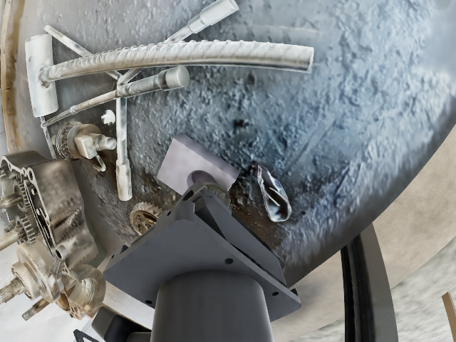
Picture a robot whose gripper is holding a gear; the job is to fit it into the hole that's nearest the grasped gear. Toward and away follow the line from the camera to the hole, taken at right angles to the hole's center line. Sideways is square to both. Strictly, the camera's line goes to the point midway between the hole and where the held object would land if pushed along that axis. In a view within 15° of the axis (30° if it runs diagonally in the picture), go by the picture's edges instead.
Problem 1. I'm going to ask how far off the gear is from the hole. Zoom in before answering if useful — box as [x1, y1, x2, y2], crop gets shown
[170, 140, 280, 250]
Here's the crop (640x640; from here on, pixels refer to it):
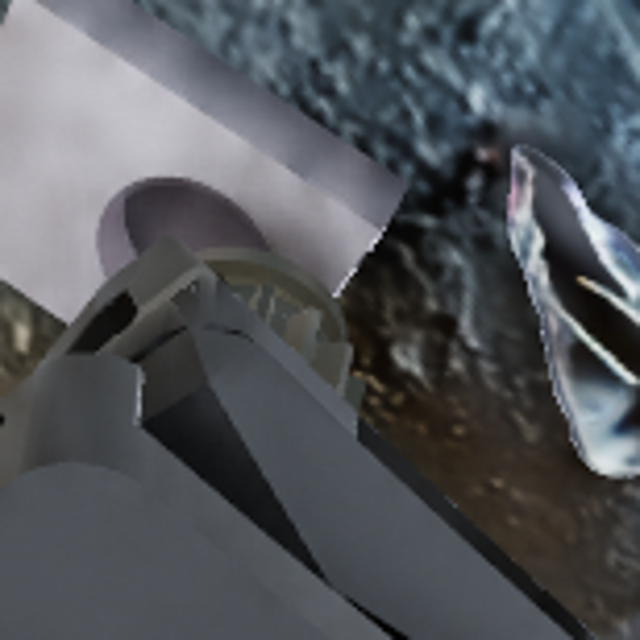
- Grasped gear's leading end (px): (249, 322)
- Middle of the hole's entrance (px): (184, 262)
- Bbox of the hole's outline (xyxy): [96, 176, 276, 343]
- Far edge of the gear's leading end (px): (207, 376)
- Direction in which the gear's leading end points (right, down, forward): [0.17, -0.59, 0.79]
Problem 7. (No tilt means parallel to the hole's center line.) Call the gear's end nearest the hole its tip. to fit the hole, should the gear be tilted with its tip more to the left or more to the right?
right
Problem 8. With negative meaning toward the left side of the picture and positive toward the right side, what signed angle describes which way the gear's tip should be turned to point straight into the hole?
+10°
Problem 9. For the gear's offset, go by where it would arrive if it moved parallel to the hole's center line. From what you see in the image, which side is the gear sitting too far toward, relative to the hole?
The right
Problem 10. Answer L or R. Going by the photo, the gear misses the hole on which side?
R
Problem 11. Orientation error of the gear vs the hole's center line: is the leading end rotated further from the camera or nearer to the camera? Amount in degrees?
Nearer, 4°
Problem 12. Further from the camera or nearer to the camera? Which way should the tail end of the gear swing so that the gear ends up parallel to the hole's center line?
Nearer
